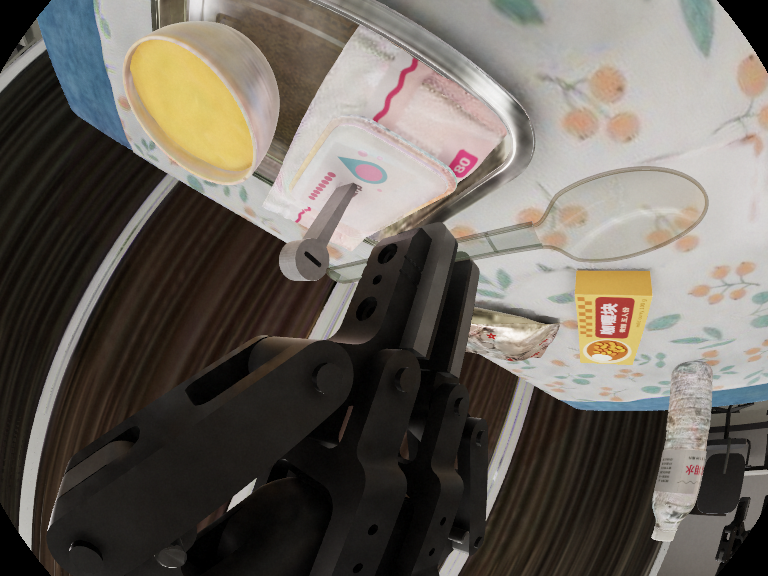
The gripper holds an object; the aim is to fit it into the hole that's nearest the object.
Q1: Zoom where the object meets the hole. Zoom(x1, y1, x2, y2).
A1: zoom(270, 210, 370, 310)
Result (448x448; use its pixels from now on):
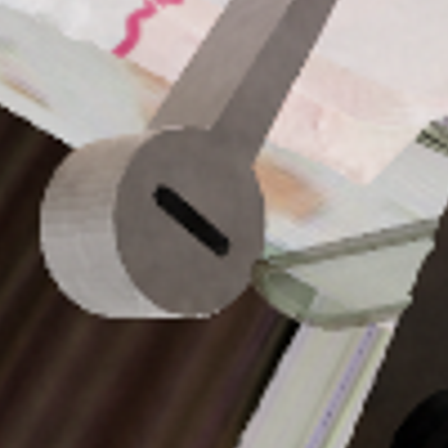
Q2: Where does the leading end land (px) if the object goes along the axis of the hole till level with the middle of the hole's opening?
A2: (177, 299)
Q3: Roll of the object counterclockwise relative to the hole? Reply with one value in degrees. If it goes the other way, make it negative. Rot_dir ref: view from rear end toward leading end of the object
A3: -2
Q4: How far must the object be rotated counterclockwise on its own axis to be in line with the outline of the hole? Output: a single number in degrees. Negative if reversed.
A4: 2
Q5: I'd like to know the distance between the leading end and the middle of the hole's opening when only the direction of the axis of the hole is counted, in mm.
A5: 15.8 mm
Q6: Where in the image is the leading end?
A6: (271, 300)
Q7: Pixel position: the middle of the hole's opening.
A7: (193, 221)
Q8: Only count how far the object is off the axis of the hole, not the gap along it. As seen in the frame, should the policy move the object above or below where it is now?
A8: Above
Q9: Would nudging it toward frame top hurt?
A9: No
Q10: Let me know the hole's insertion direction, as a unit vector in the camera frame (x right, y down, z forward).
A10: [-0.76, -0.03, 0.65]
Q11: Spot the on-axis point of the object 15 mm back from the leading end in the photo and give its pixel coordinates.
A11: (372, 277)
